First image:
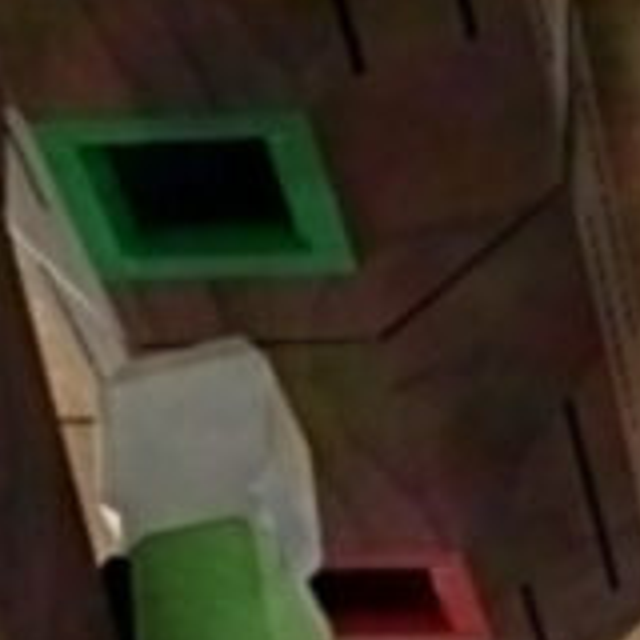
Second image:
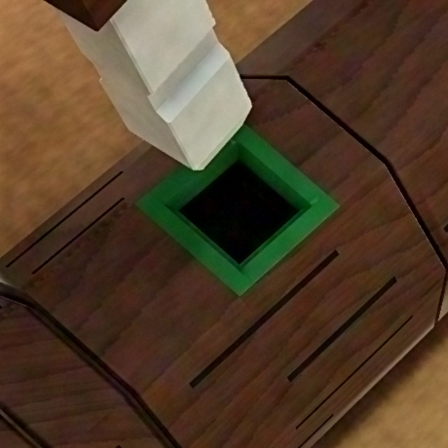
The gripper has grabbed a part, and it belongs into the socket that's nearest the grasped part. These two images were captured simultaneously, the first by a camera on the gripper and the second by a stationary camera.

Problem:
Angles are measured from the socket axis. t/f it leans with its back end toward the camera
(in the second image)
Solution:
false
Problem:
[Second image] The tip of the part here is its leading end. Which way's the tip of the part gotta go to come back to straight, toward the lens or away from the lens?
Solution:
Away
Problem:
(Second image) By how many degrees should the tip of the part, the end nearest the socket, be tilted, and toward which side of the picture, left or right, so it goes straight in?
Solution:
14° to the left
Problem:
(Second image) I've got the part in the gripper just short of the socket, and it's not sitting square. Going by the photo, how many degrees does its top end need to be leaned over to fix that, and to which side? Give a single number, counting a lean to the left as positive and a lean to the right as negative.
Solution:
-14°
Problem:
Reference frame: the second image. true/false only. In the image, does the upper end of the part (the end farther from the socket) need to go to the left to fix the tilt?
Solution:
false
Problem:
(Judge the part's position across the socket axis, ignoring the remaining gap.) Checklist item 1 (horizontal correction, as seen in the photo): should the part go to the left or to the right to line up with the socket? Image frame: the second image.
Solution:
Right
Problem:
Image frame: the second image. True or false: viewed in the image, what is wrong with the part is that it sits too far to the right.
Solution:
False
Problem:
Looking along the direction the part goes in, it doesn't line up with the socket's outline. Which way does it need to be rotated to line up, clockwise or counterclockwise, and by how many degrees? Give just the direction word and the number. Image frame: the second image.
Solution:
clockwise 5
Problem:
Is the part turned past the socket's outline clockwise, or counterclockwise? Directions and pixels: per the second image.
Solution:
counterclockwise
